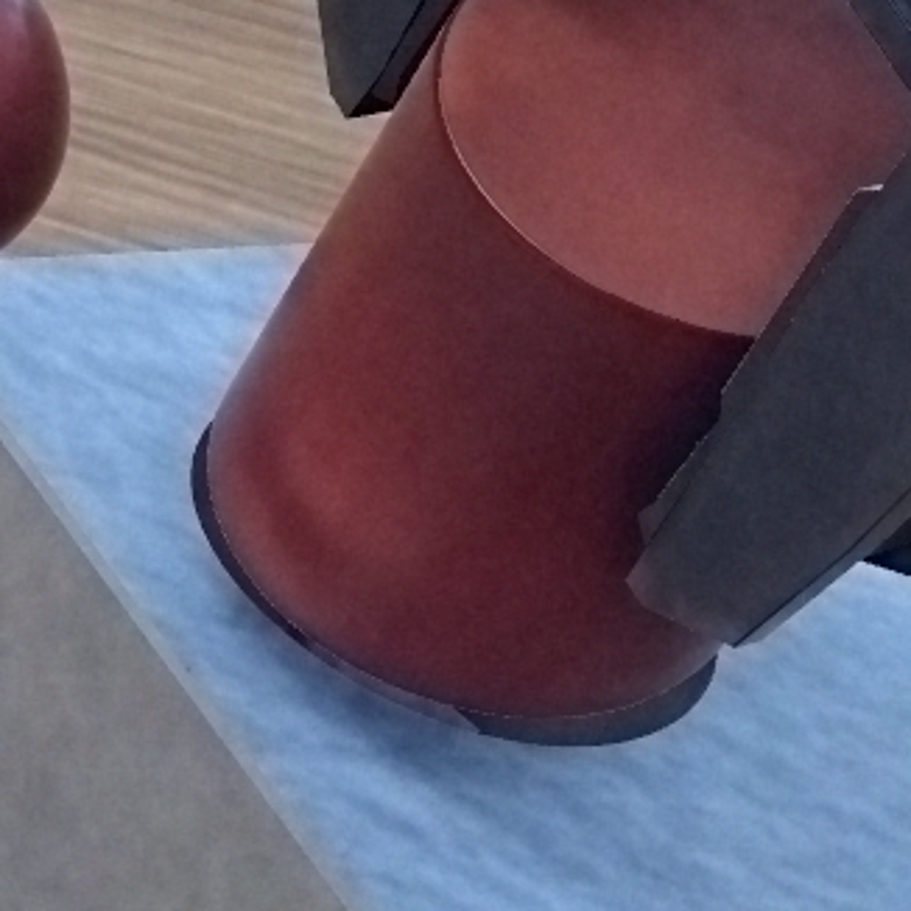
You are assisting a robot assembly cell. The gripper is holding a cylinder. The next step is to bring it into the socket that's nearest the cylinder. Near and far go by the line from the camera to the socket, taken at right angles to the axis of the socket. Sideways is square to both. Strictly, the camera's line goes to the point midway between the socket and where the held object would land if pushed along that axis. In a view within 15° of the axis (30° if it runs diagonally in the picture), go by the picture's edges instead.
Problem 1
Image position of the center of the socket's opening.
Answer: [457, 558]

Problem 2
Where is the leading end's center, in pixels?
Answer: [479, 513]

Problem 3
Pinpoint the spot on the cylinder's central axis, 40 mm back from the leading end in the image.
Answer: [714, 127]

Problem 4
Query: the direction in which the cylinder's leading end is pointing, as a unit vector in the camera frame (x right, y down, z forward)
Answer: [-0.36, 0.63, 0.69]

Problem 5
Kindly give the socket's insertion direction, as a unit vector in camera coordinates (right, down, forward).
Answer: [-0.44, 0.72, 0.53]

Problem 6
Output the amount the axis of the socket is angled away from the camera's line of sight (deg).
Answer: 58°

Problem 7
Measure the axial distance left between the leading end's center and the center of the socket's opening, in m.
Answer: 0.0083 m

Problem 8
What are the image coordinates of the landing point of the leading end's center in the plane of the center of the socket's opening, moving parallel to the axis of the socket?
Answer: [424, 601]

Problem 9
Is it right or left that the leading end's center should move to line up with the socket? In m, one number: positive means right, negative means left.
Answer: 0.0004

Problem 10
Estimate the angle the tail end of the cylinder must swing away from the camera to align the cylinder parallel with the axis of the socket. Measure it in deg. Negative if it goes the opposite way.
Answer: 11

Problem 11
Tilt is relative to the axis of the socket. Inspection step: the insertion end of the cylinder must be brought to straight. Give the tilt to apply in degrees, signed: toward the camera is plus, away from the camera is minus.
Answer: 11°

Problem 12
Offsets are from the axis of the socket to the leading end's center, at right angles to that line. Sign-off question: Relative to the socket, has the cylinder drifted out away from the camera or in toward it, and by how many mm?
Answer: In toward the camera, 7.0 mm

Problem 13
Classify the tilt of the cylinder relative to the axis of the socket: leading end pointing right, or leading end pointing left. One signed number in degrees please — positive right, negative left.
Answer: 1

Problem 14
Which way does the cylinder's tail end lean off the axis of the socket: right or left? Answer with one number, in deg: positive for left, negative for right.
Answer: 1
